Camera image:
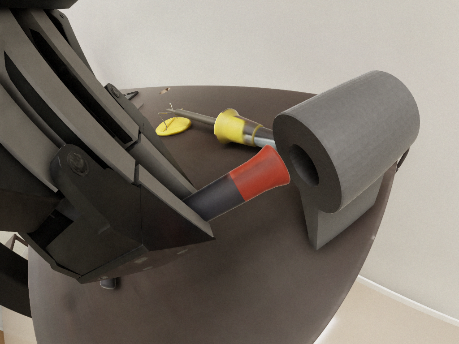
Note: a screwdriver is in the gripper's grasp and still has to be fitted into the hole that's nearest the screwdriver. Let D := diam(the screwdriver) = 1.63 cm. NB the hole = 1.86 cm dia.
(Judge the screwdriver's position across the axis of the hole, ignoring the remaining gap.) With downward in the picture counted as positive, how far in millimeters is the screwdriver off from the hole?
-5.5 mm
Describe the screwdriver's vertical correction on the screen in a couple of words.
Move it down
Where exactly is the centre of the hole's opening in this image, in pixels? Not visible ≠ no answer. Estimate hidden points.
(303, 166)
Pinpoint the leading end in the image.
(279, 163)
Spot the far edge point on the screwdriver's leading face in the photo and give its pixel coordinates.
(276, 165)
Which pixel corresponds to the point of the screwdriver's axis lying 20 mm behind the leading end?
(231, 190)
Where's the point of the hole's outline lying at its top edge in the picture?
(290, 144)
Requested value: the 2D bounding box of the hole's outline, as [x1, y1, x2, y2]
[288, 143, 318, 187]
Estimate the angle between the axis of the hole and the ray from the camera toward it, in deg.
68
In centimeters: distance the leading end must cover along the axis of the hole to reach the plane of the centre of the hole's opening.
0.78 cm
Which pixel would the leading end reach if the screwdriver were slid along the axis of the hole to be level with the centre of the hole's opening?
(296, 153)
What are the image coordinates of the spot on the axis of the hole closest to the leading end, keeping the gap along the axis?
(286, 176)
